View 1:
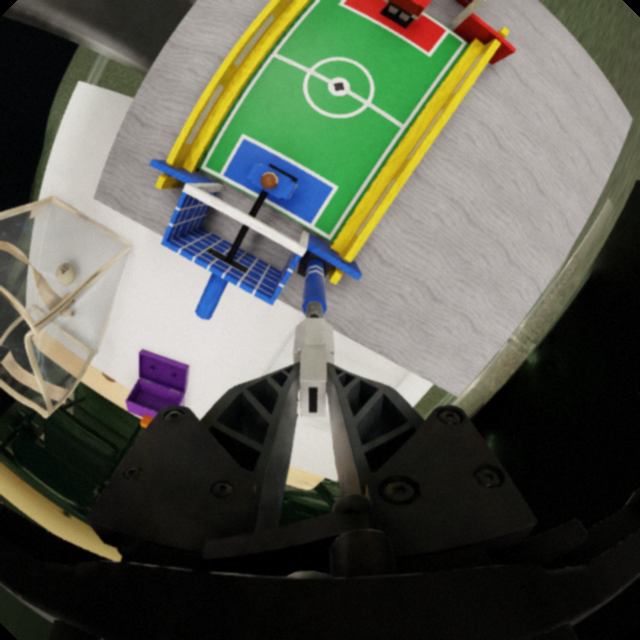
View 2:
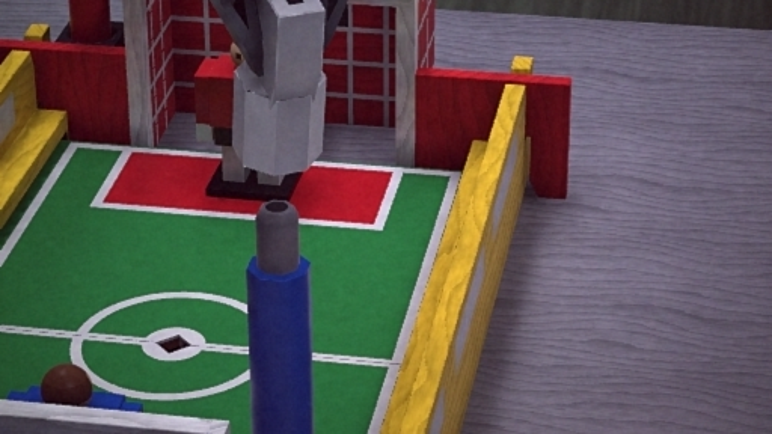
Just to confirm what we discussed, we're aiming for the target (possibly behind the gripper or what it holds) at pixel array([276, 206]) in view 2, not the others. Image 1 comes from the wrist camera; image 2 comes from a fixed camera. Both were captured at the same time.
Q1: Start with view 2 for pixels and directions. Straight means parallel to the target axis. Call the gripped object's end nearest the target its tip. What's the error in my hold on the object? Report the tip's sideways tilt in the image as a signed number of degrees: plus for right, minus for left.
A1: -3°
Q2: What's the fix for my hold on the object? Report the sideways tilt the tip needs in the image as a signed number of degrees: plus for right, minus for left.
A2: 3°
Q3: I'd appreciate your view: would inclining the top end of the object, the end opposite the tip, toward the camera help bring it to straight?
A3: No
